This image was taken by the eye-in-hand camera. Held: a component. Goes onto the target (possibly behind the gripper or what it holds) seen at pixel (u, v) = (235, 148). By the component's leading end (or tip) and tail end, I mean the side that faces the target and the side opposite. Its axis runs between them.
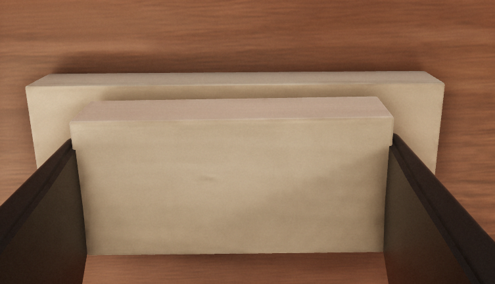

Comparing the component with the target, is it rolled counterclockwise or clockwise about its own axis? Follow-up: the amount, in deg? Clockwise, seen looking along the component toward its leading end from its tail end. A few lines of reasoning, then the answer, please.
Across its leading end, its midline runs from [97, 163] to [373, 159]
Matched to the target, that would run from [97, 162] to [373, 160]
So it's rolled about 0°
So: 0°

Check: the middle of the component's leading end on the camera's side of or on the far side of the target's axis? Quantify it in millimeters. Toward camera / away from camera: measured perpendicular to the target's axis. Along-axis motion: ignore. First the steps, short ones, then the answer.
Leading end at [235, 161], target at [235, 148]
Gap along the axis ≈ 2.7 mm
Pushed straight on, it lands at [235, 157]
Its miss has a component of 8.5 px away from the camera
Scale that way ≈ 4.26 px/mm
Offset = 8.5 / 4.26 = 2.0 mm
So: 2.0 mm to the far side
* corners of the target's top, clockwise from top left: [22, 84], [447, 80], [433, 208], [41, 211]
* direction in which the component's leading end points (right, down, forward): [0.00, -0.33, 0.95]
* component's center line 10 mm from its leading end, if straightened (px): [233, 179]
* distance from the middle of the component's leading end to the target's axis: 2.0 mm
